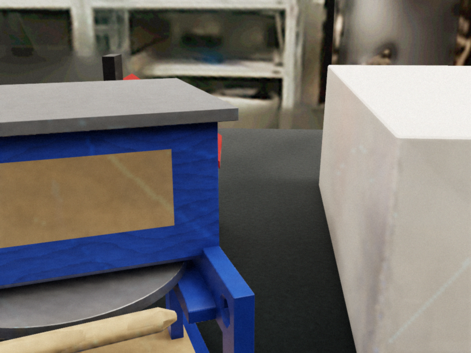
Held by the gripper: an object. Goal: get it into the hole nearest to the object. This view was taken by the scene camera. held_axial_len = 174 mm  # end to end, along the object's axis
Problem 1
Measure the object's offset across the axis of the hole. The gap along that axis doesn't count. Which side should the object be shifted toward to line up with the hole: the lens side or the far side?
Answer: the far side

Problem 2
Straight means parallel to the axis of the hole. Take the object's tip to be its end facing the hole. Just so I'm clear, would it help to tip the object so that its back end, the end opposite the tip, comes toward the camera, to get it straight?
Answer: No

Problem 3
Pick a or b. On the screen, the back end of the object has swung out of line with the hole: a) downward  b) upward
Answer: a

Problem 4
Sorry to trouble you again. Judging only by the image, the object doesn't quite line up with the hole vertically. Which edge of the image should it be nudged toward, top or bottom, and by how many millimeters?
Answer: Bottom, 1.6 mm

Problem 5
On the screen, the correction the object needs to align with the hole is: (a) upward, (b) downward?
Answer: (b) downward

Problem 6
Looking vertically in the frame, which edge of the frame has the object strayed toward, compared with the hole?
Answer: The top edge
